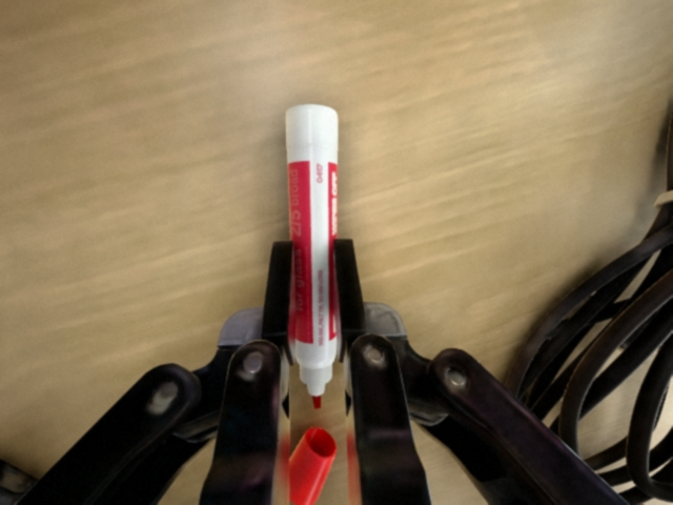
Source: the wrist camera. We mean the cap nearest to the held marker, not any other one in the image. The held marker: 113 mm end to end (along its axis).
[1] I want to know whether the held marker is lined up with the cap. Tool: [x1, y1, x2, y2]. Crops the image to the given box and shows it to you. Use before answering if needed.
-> [150, 295, 360, 505]
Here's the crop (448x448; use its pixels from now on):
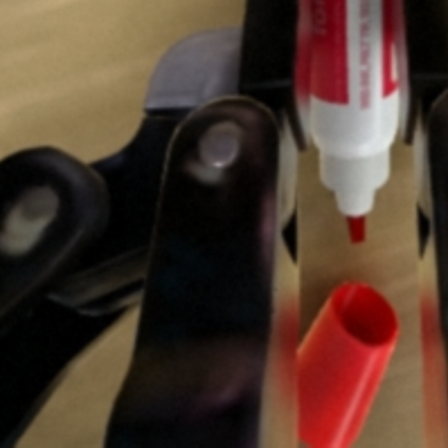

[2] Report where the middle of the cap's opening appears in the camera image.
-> [364, 313]

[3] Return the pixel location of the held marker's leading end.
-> [357, 238]

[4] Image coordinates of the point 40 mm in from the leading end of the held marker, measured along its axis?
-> [353, 38]

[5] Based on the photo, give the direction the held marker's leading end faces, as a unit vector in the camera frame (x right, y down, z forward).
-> [0.01, 0.99, 0.14]

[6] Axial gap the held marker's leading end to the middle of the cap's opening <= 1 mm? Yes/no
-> no

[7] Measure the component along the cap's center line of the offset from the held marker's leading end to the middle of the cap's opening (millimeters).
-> 19 mm

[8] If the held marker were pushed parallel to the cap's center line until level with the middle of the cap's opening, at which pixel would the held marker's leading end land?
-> [318, 319]

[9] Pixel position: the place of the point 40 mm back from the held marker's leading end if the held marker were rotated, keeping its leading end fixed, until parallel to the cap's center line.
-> [443, 55]

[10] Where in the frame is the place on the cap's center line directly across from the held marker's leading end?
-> [402, 236]

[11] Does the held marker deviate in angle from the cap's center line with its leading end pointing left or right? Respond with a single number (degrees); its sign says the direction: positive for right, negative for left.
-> 23

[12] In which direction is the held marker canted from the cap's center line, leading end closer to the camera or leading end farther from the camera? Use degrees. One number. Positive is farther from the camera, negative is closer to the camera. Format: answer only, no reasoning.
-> 7

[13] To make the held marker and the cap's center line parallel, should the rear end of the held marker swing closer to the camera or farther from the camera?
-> farther

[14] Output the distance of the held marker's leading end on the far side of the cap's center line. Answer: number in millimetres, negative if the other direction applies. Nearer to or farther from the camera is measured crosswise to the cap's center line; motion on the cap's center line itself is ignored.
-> -8

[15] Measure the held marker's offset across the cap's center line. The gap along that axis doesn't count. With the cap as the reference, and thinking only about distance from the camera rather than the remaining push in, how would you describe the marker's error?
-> Closer to the camera than the target
